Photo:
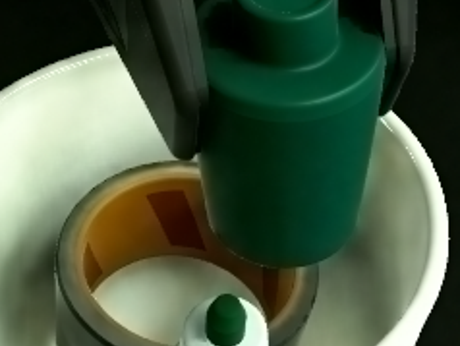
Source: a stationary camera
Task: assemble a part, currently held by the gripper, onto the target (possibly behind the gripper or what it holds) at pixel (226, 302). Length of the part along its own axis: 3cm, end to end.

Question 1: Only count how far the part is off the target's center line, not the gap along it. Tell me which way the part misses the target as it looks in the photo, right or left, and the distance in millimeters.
Right, 6.3 millimeters
